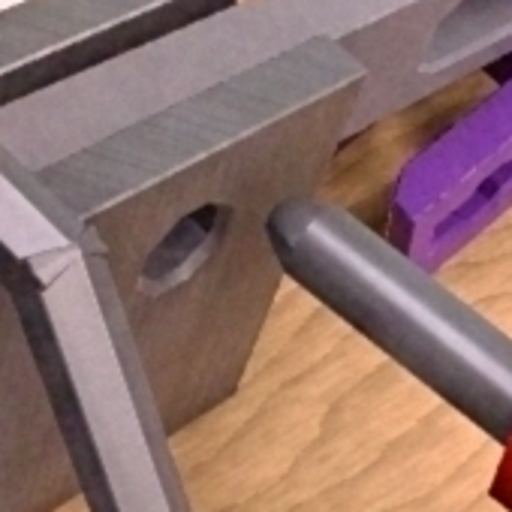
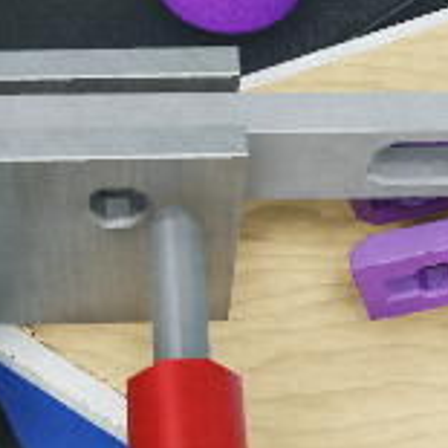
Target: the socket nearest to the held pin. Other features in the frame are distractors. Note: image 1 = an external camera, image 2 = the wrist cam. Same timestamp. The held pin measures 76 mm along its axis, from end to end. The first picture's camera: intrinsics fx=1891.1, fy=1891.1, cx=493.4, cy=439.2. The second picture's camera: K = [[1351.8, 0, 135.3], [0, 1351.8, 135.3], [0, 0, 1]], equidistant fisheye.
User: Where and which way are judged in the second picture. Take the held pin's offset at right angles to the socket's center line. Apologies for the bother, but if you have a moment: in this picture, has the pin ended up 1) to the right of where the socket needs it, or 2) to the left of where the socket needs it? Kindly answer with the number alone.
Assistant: 1
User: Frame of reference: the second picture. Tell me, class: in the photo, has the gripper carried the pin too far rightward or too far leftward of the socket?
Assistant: It has carried it too far rightward.
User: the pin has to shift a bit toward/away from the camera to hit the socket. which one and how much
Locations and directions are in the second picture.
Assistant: away, 2.5 mm
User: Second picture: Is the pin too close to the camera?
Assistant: Yes.
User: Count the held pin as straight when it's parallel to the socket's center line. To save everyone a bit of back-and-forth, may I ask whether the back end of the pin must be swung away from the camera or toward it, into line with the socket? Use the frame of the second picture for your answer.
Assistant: Away
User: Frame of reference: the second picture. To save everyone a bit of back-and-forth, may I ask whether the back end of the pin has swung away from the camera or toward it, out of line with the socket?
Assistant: Toward
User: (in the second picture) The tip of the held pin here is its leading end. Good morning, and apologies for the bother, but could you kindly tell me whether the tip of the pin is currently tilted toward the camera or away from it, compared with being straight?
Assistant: Away
